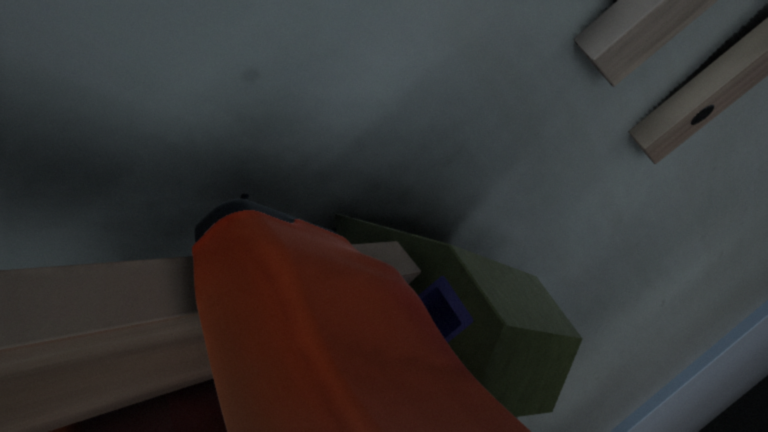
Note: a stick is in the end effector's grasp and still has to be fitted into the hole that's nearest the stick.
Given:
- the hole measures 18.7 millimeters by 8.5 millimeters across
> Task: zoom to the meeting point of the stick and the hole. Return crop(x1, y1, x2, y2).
crop(250, 112, 570, 432)
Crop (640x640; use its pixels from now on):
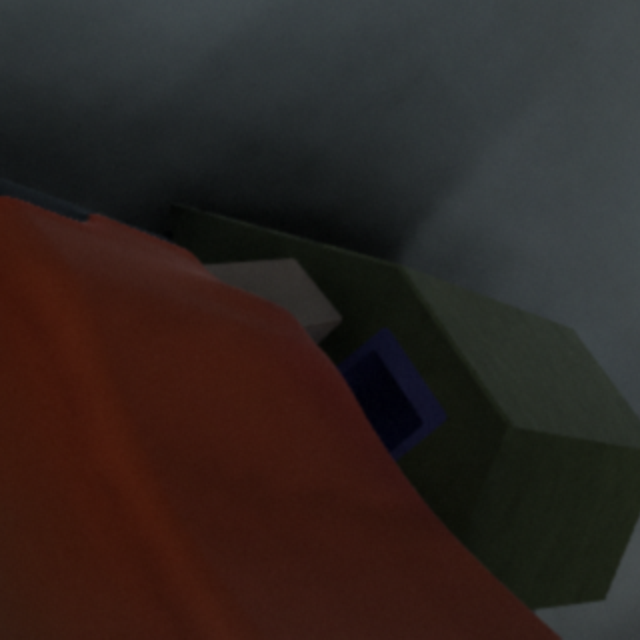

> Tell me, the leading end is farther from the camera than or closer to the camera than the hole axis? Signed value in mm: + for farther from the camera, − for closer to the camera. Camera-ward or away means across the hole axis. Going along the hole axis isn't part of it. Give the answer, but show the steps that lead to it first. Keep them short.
Leading end at [252, 350], hole at [322, 448]
Gap along the axis ≈ 4.0 mm
Pushed straight in, it lands at [274, 355]
Its miss has a component of 61.8 px farther from the camera
Scale that way ≈ 9.6 px/mm
Offset = 61.8 / 9.6 = 6.4 mm
Answer: +6.4

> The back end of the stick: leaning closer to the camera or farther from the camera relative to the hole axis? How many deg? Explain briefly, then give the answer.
Leading end at [252, 350]
10 mm back along its center line: [204, 360]
If it were straight, that would be at [194, 338]
The difference has a component of 11.6 px closer to the camera
At about 9.95 px/mm, that's 11.6 / 9.95 = 1.2 mm
Its back end leans asin(1.2 / 10) = 7° that way, so its leading end points farther from the camera
Answer: Closer, 7°

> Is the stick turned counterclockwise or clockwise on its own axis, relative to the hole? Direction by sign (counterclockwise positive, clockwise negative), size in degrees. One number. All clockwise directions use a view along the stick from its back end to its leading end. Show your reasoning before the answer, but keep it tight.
Across its leading end, its midline runs from [228, 319] to [277, 382]
Matched to the hole, that would run from [229, 318] to [276, 382]
So it's rolled about 2° counterclockwise
Answer: +2

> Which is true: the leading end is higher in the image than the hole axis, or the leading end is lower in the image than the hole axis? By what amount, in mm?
Higher, 7.7 mm

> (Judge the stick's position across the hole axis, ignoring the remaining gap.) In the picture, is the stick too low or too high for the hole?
It's too high in the picture.

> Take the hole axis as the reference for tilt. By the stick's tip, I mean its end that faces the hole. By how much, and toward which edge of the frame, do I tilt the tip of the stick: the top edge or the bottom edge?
10° toward the bottom edge

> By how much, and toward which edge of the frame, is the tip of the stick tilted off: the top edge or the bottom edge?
10° toward the top edge
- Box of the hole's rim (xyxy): [225, 348, 425, 548]
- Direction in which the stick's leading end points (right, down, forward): [0.40, 0.00, 0.91]
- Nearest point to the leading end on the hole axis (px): [301, 446]
